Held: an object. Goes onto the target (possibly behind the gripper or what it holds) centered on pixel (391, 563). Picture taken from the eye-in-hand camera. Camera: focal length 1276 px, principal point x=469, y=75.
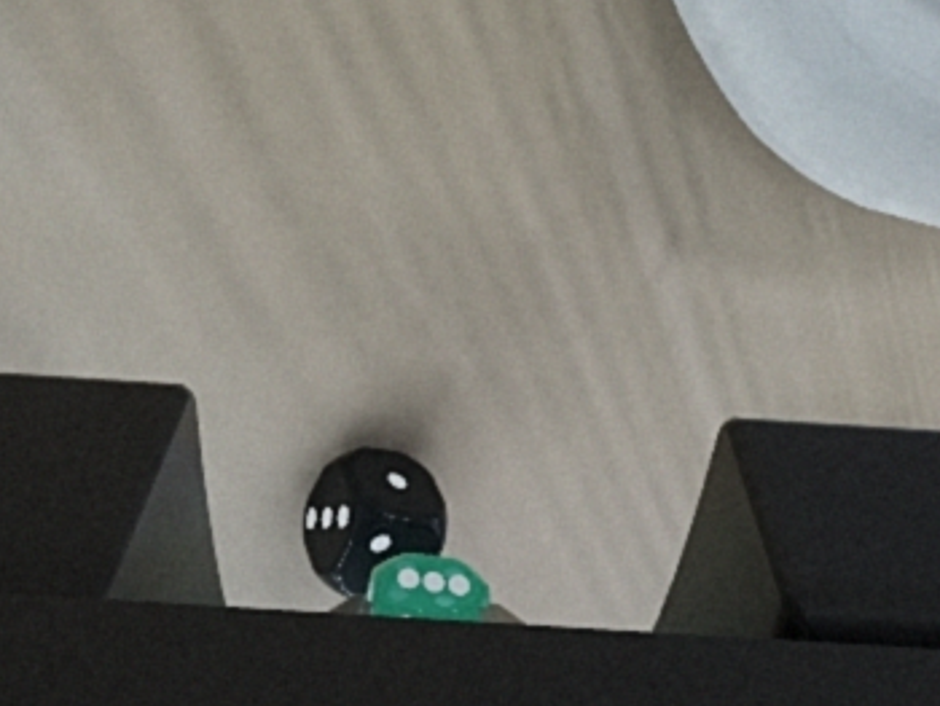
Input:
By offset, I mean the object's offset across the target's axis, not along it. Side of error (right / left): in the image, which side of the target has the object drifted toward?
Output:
Right
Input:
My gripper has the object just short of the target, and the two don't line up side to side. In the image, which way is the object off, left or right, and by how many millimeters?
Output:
Right, 3 mm
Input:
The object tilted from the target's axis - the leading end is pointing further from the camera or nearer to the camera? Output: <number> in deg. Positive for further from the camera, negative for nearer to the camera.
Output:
-3
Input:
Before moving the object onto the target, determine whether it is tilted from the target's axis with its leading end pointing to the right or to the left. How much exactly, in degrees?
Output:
Right, 24°
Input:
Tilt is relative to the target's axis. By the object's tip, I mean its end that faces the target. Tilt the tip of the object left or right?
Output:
Left
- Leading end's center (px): x=425, y=583
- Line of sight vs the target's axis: 51°
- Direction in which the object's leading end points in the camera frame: [0.03, -0.59, 0.81]
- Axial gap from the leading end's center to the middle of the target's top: 4 mm
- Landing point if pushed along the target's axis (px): x=414, y=556
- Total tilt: 24°
